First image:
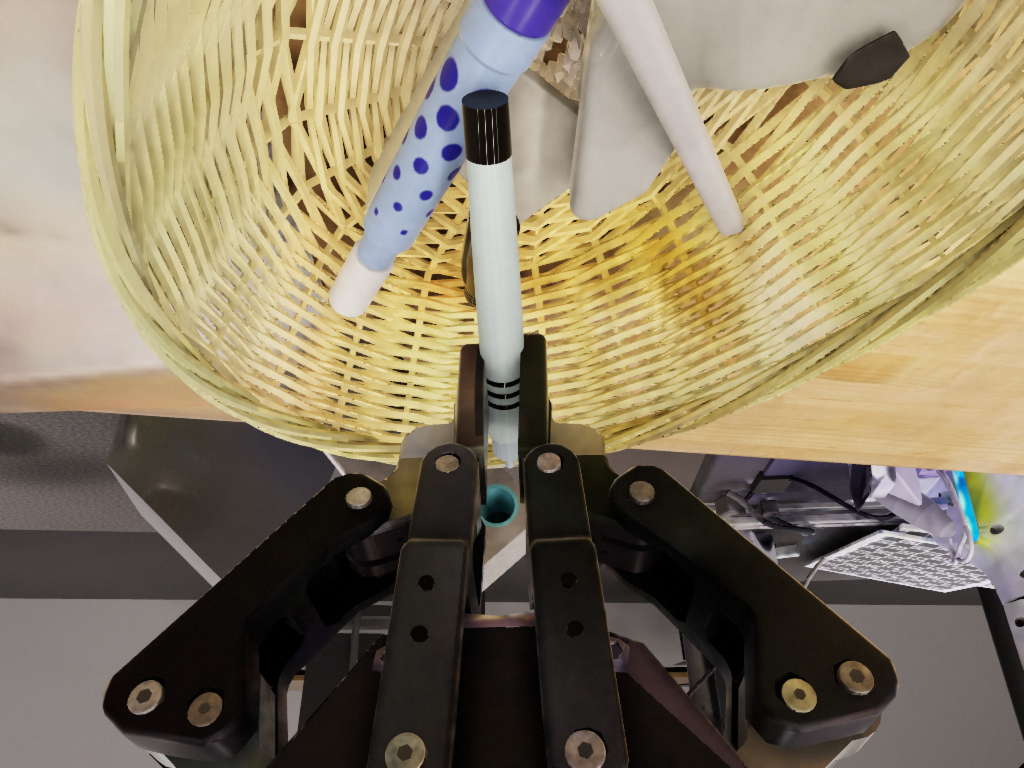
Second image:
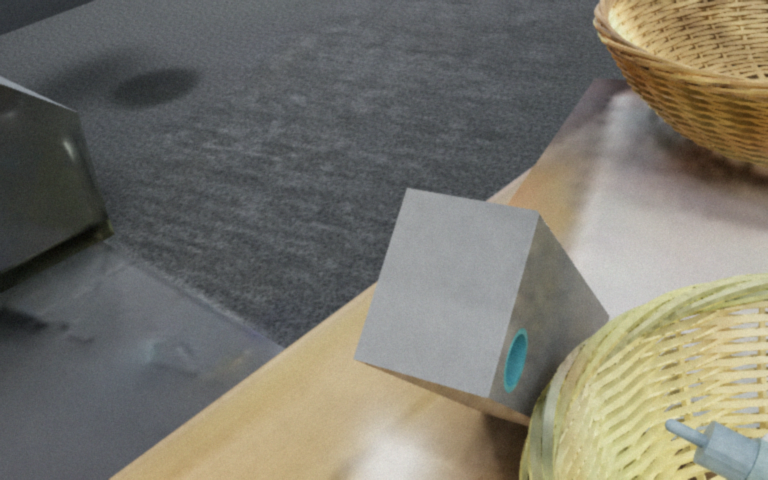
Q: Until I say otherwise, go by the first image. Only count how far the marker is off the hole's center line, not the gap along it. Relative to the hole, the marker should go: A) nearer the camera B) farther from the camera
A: A
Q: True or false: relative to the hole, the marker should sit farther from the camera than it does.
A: False
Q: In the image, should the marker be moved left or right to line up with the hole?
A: Left
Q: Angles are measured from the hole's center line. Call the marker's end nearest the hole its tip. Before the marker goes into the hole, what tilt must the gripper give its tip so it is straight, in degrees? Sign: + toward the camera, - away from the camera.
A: -19°
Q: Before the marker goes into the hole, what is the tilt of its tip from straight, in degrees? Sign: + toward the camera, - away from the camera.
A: +19°
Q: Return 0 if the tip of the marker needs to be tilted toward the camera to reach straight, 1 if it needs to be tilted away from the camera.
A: 1
